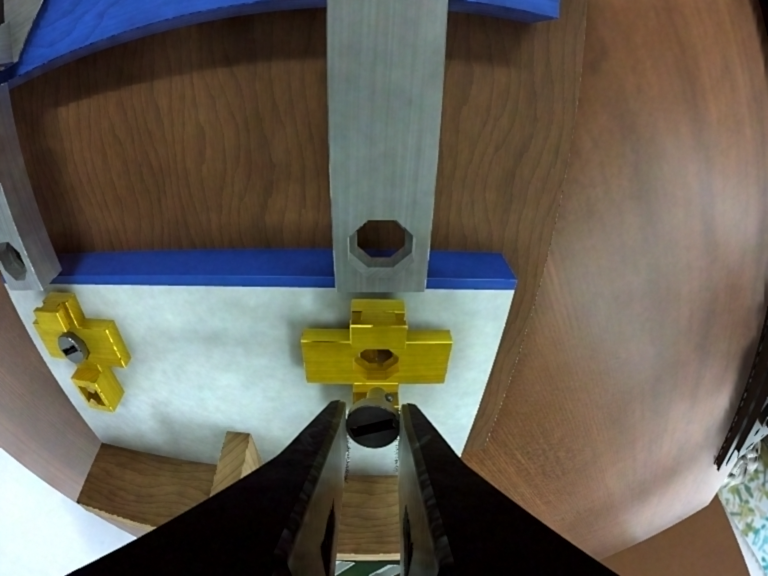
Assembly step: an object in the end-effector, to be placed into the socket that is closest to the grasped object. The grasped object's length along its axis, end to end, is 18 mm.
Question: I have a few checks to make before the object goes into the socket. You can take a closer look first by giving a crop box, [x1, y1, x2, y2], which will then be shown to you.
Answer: [280, 330, 470, 520]
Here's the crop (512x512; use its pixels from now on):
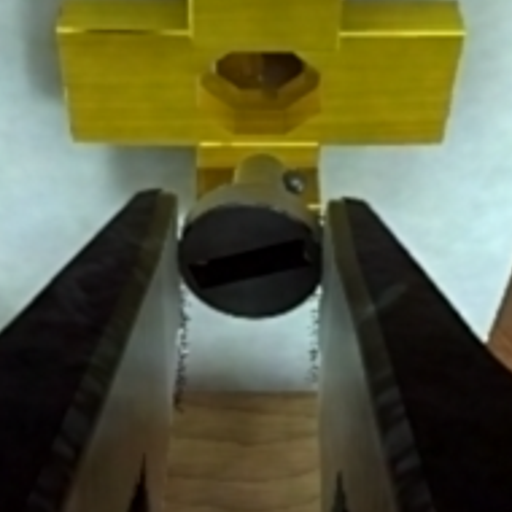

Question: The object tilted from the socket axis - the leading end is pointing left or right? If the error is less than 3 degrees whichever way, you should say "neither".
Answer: Right

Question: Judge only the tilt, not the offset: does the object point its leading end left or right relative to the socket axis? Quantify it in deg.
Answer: 5 degrees right

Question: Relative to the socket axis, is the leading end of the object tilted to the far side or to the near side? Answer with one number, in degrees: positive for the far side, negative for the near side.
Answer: +19

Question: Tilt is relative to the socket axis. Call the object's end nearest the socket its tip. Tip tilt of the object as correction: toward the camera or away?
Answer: As correction, the tip should be tilted 19° toward the camera.
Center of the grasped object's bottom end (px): [262, 170]
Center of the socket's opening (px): [260, 94]
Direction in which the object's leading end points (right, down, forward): [0.05, -0.25, 0.97]
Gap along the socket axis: 12.2 mm
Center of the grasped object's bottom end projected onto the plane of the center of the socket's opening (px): [260, 93]
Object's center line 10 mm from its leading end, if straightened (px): [264, 241]
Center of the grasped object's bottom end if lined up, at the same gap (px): [262, 170]
